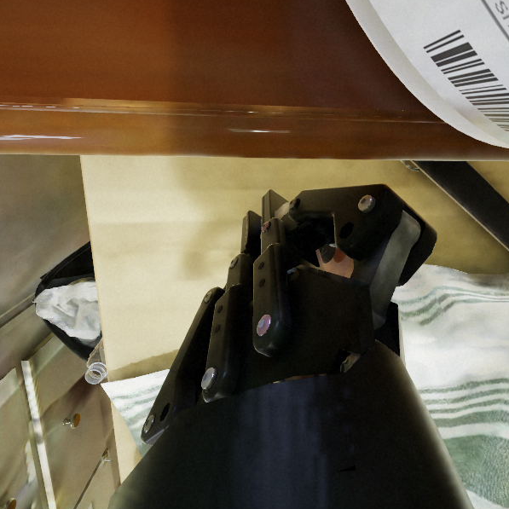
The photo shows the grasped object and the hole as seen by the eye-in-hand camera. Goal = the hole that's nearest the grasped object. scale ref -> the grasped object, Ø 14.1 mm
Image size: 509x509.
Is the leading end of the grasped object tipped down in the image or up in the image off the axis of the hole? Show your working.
Leading end at (330, 254)
10 mm back along its center line: (318, 247)
If it were straight, that would be at (317, 250)
The difference has a component of 3.2 px up in the image
At about 1.63 px/mm, that's 3.2 / 1.63 = 2.0 mm
Its back end leans asin(2.0 / 10) = 12° that way, so its leading end points down in the image
Answer: down

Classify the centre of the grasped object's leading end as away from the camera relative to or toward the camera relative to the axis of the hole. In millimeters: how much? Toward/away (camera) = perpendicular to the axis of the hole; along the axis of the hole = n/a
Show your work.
Leading end at (330, 254), hole at (340, 250)
Gap along the axis ≈ 3.9 mm
Pushed straight in, it lands at (335, 256)
Its miss has a component of 3.0 px away from the camera
Scale that way ≈ 0.84 px/mm
Offset = 3.0 / 0.84 = 3.6 mm
Answer: 3.6 mm away
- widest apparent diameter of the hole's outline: 24 px
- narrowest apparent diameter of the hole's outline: 13 px
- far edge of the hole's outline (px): (334, 248)
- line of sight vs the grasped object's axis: 59°
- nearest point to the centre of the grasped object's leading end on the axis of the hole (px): (335, 249)
